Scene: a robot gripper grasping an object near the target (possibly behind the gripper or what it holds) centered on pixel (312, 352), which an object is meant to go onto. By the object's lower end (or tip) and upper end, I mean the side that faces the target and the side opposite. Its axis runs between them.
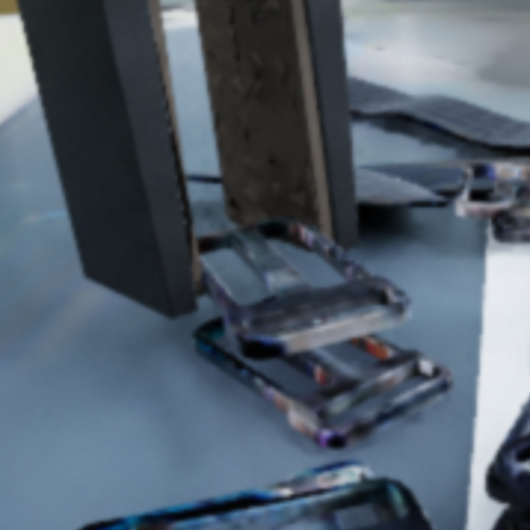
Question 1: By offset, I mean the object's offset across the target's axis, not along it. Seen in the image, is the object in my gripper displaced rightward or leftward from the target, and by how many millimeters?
Leftward, 3 mm
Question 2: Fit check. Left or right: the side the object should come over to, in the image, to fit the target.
Right
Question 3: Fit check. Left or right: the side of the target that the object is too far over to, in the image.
Left
